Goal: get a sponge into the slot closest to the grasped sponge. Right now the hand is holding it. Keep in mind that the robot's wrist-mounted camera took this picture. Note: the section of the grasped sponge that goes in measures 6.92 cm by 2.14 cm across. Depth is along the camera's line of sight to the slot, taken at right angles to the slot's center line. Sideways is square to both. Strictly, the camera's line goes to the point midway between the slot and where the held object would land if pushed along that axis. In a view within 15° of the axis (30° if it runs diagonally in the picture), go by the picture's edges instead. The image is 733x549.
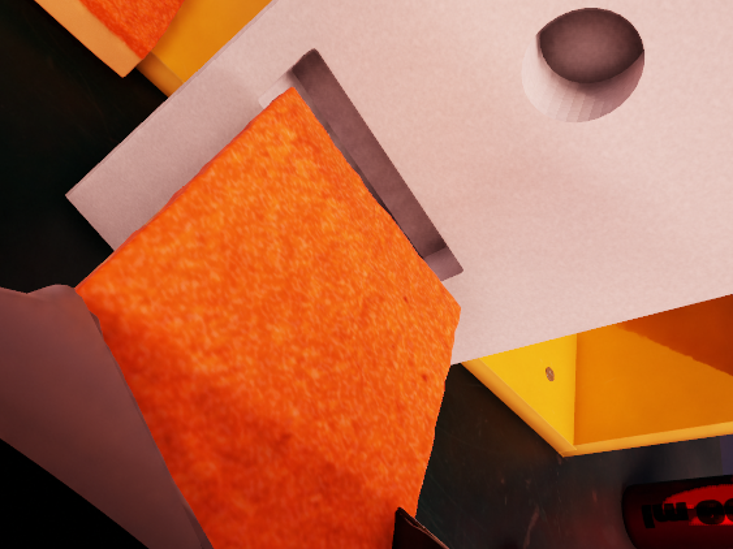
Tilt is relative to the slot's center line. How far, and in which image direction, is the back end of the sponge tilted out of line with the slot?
2° to the right

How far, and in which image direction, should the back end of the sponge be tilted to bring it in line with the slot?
2° to the left

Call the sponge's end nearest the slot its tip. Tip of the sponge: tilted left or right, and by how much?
Left by 2°

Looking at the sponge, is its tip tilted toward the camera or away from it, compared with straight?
away

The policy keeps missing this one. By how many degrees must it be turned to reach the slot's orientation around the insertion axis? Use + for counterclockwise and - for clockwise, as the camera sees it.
-3°

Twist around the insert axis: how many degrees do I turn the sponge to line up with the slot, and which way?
3°, clockwise

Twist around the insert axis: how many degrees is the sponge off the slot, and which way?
3°, counterclockwise

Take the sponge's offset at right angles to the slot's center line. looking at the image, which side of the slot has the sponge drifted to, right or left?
right

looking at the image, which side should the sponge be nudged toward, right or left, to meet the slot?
left

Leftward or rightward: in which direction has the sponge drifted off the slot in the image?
Rightward
